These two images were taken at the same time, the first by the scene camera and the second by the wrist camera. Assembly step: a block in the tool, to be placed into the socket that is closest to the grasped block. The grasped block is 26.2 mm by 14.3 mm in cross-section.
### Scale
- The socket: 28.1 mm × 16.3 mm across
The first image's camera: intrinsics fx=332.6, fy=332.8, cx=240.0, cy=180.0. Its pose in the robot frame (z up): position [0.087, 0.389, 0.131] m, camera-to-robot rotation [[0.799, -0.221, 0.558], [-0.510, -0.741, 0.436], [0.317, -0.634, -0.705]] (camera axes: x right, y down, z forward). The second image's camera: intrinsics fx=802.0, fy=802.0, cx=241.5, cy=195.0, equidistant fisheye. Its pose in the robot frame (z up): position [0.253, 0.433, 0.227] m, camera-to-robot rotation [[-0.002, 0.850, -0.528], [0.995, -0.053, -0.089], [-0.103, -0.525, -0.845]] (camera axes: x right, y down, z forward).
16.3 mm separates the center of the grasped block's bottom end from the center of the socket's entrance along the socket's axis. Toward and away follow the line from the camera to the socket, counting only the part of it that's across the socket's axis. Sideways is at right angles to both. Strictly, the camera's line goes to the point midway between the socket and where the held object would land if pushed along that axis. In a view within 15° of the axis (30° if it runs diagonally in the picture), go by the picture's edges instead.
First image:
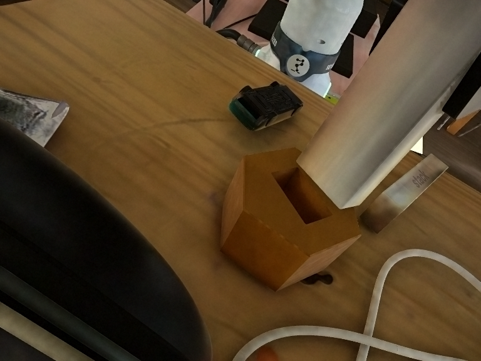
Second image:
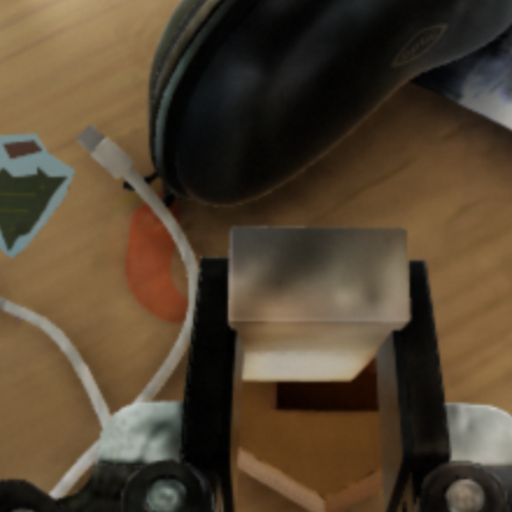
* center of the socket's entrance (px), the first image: x=301, y=193
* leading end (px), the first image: x=326, y=183
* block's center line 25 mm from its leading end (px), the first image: x=368, y=131
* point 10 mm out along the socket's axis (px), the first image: x=312, y=178
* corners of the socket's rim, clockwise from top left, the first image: x=270, y=172, x=297, y=166, x=333, y=215, x=305, y=224
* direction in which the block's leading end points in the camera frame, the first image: [-0.44, 0.72, 0.53]
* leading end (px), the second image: x=296, y=350
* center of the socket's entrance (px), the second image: x=327, y=380
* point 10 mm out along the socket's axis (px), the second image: x=327, y=367
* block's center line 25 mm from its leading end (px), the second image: x=302, y=332
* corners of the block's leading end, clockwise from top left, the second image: x=241, y=320, x=352, y=321, x=352, y=381, x=240, y=380
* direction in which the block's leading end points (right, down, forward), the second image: [0.02, 0.34, 0.94]
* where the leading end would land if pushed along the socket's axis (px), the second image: x=299, y=373
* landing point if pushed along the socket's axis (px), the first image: x=307, y=207

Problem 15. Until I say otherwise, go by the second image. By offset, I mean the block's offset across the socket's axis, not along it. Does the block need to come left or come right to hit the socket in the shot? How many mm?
Right, 6.9 mm

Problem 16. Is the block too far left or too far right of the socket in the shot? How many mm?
Left, 6.9 mm

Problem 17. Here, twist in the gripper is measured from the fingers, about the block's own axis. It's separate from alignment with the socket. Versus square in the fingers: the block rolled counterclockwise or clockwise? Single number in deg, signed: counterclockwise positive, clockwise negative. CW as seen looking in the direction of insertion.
1.0

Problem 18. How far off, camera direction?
2.5 mm too far from the camera.

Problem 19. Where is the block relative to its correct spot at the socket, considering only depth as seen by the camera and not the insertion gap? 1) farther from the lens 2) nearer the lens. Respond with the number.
1

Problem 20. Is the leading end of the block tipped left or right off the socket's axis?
left

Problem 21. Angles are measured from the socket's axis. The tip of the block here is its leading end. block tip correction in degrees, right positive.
4.2

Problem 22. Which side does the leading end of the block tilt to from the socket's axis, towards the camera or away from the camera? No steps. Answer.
away

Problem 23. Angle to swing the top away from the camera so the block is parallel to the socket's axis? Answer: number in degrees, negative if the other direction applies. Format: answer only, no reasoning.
12.4

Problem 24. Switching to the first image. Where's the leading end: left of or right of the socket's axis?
right

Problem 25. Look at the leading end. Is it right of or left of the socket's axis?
right
